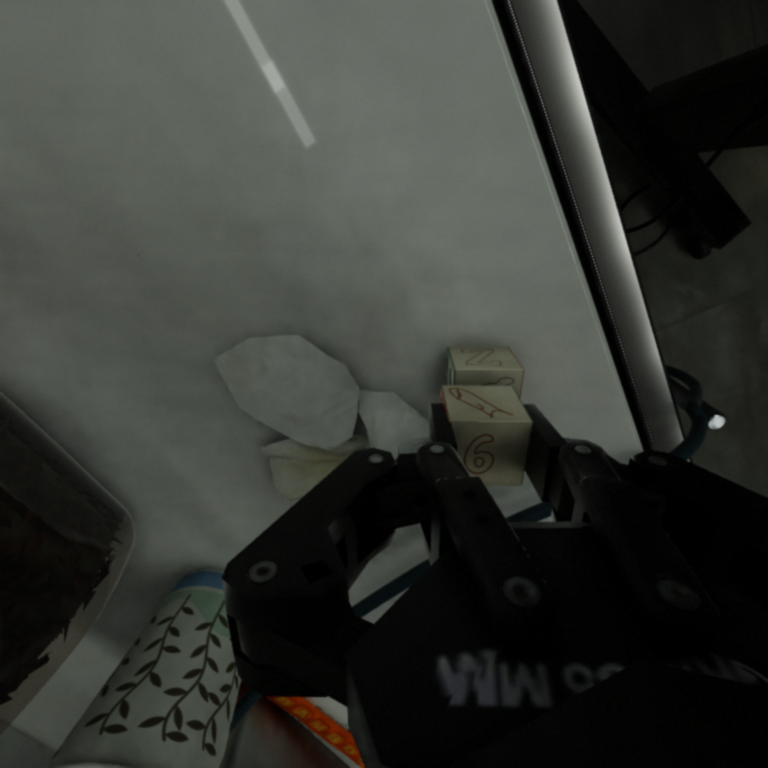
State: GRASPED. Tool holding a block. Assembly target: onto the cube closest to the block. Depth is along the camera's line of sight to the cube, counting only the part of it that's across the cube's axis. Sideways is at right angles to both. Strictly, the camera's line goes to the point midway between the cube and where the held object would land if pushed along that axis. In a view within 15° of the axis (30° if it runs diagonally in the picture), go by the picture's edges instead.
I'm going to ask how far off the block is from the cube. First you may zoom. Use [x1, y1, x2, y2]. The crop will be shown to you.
[380, 320, 550, 490]
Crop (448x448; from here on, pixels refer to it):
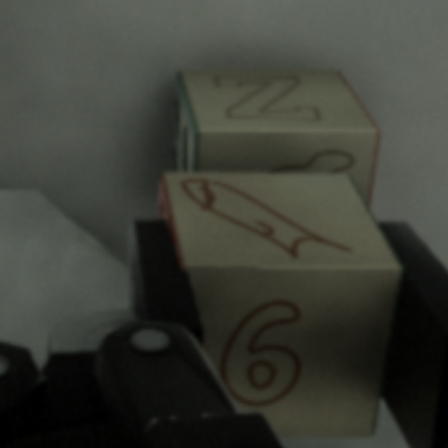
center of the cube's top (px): (280, 209)
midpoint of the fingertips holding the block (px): (259, 278)
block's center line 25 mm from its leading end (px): (275, 337)
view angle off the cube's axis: 30°
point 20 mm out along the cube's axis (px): (305, 270)
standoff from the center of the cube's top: 7 mm
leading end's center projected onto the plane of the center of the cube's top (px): (239, 230)
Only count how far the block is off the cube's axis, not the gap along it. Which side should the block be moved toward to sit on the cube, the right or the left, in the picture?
right
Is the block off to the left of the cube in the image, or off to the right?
It's off to the left.
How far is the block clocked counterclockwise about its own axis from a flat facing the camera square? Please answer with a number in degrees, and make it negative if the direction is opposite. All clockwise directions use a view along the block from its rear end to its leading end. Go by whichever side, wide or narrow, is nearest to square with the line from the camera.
-20
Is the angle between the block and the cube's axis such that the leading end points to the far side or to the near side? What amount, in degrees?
0°
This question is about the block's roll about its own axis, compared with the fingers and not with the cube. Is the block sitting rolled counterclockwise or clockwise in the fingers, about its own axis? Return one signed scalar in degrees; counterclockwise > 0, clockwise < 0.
0
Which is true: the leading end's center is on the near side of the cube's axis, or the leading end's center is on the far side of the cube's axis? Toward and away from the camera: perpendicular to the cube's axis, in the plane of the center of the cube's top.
far side
